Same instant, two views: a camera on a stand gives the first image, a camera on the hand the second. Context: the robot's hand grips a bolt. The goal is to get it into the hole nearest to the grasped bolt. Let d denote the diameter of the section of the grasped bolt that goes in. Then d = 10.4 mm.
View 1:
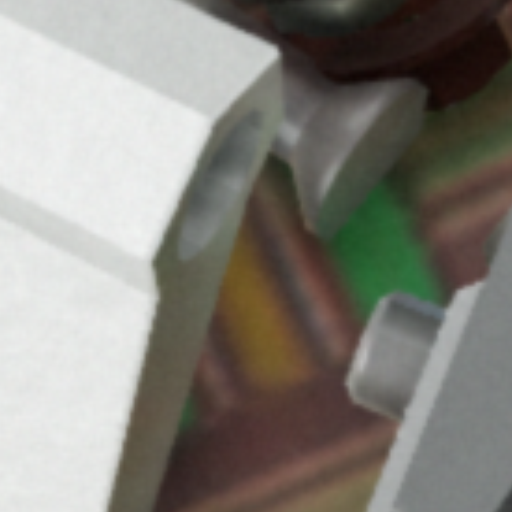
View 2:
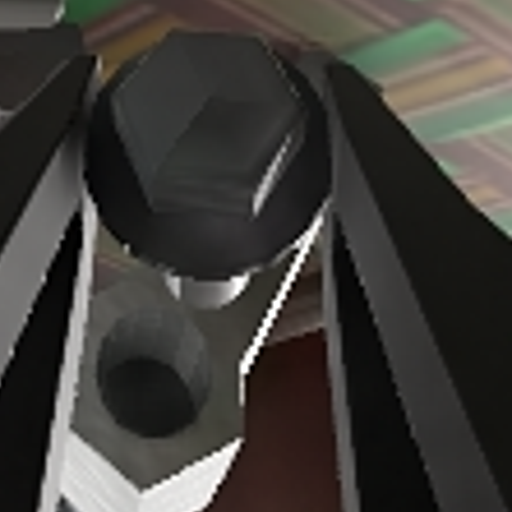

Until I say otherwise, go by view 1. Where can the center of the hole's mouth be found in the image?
(221, 185)
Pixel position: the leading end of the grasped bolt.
(364, 340)
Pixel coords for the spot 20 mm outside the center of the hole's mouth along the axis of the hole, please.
(429, 290)
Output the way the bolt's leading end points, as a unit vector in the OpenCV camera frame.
[-0.92, -0.36, 0.16]
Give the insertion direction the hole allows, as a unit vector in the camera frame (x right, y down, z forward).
[-0.88, -0.41, 0.25]
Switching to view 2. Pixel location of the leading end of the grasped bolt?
(205, 264)
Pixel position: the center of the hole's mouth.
(154, 369)
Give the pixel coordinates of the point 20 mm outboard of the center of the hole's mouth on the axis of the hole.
(167, 315)
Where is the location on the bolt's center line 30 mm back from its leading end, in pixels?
(208, 131)
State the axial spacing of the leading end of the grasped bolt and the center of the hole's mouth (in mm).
16.1 mm
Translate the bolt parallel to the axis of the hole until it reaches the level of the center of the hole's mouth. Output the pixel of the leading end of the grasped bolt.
(192, 310)
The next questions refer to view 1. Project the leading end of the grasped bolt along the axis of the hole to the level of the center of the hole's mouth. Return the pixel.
(201, 256)
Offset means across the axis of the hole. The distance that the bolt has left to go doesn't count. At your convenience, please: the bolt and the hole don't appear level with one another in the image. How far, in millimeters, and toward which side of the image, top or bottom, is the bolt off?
Toward the bottom, 6.2 mm
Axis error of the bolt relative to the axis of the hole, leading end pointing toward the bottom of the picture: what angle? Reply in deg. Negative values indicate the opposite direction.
4.5
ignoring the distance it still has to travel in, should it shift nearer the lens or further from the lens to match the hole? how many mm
nearer the lens, 5.2 mm
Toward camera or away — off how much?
5.2 mm away from the camera.
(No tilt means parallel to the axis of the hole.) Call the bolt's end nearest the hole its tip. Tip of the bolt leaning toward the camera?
Yes
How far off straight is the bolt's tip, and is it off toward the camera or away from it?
4.9°, toward the camera
